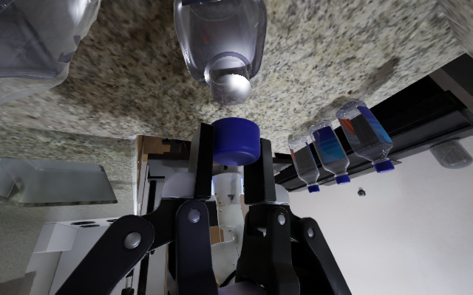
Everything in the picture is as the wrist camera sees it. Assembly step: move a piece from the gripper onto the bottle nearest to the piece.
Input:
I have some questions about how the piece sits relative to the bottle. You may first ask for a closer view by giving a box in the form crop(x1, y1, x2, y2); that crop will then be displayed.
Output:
crop(160, 50, 300, 190)
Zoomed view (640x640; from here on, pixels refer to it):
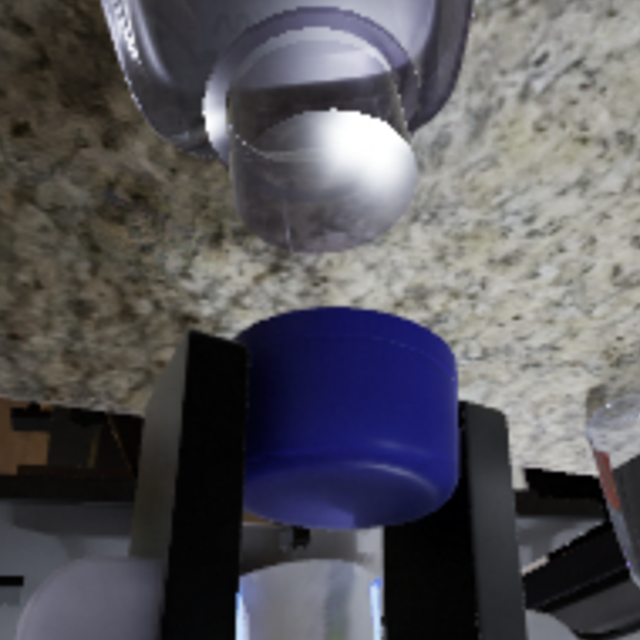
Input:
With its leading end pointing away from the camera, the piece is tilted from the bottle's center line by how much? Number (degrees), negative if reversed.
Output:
-3
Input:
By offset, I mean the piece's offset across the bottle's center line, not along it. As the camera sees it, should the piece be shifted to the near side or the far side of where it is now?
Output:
the near side
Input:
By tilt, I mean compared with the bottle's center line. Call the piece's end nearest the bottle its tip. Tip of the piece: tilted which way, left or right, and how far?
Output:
9° to the right
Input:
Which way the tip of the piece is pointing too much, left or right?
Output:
It points too much to the right.
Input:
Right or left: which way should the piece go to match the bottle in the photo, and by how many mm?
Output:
Right, 2 mm
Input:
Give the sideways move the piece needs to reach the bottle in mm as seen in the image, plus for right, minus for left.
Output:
+2 mm
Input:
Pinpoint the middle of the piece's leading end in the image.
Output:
(339, 370)
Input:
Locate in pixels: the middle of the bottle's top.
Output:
(325, 189)
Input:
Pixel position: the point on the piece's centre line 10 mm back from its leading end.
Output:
(338, 439)
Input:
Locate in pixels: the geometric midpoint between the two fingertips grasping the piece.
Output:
(328, 403)
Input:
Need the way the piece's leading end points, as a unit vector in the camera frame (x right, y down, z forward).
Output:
[0.02, -0.92, 0.39]
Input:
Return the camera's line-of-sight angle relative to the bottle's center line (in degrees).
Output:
44
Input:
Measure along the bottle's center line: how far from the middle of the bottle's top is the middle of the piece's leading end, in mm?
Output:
24 mm
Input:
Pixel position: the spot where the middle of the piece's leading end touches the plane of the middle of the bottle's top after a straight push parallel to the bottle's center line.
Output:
(319, 235)
